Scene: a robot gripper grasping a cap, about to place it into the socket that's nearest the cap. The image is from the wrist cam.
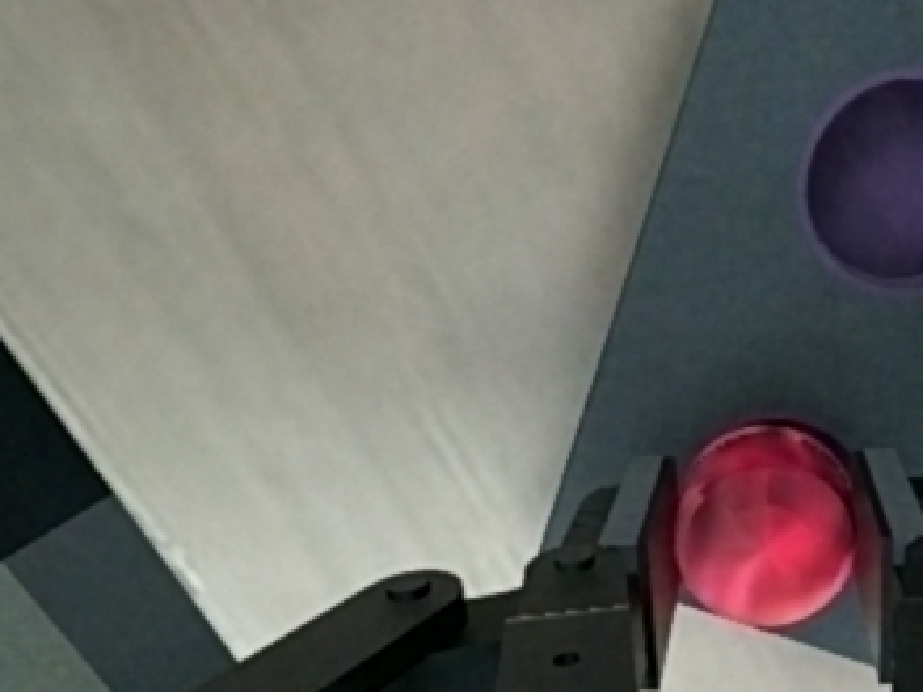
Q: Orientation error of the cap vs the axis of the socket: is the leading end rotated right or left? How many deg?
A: 0.2° left
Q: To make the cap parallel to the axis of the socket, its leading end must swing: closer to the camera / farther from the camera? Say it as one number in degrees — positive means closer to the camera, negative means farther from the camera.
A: 0.1
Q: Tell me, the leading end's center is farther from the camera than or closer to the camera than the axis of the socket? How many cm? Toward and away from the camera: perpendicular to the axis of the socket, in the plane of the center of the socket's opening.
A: 0.3 cm closer
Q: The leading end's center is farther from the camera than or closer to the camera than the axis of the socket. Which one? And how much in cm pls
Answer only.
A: 0.3 cm closer
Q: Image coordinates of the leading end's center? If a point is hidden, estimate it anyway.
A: (765, 507)
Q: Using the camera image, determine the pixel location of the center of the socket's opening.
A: (777, 505)
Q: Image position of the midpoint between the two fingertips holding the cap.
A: (765, 523)
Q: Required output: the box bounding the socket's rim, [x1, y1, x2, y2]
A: [688, 419, 866, 585]
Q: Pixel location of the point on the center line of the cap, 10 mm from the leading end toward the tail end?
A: (765, 531)
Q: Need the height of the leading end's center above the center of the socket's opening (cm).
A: 0.8
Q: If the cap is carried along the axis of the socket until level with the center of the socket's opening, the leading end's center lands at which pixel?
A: (766, 489)
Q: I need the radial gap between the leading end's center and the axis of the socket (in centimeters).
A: 0.4
